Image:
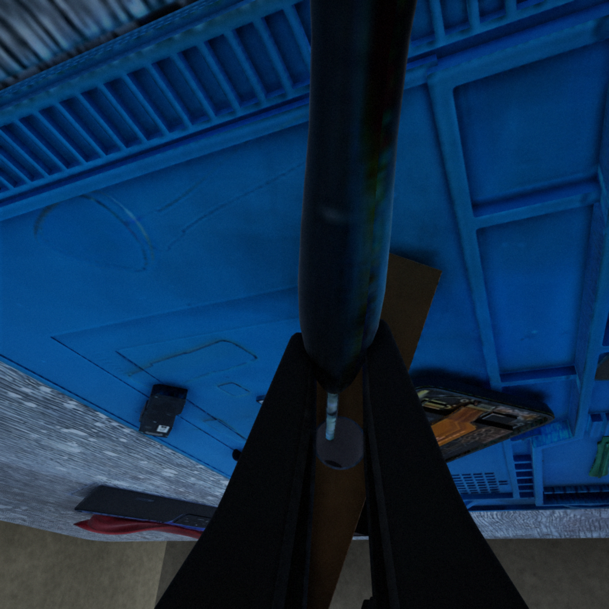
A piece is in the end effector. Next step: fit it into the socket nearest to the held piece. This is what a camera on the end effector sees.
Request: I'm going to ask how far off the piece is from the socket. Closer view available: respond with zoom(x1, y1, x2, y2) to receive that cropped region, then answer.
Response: zoom(250, 380, 380, 510)
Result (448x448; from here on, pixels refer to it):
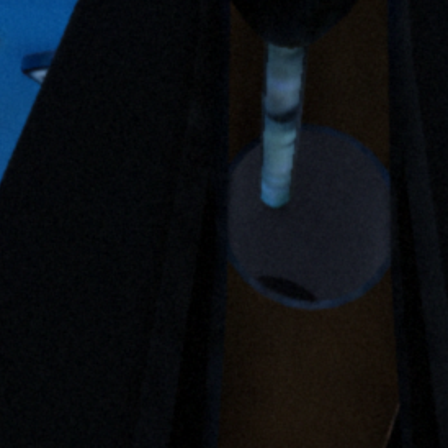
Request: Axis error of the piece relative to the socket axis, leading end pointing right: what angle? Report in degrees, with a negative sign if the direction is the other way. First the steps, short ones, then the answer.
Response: Leading end at [274, 202]
20 mm back along its center line: [282, 100]
If it were straight, that would be at [301, 94]
The difference has a component of 16.4 px left
At about 16.77 px/mm, that's 16.4 / 16.77 = 1.0 mm
Its tail end leans asin(1.0 / 20) = 3° that way, so its leading end points right
Answer: 3
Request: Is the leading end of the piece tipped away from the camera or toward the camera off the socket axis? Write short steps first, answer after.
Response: Leading end at [274, 202]
20 mm back along its center line: [282, 100]
If it were straight, that would be at [301, 94]
The difference has a component of 10.5 px toward the camera
At about 15.73 px/mm, that's 10.5 / 15.73 = 0.7 mm
Its tail end leans asin(0.7 / 20) = 2° that way, so its leading end points away from the camera
Answer: away
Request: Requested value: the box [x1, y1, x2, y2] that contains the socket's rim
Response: [222, 130, 394, 301]
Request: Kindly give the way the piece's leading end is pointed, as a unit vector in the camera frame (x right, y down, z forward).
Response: [0.02, 0.54, 0.84]
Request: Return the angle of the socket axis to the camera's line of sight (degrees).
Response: 19 deg
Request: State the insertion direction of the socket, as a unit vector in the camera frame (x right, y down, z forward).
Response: [-0.04, 0.56, 0.83]
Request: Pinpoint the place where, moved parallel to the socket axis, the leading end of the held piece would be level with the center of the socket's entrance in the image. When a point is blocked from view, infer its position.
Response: [273, 206]
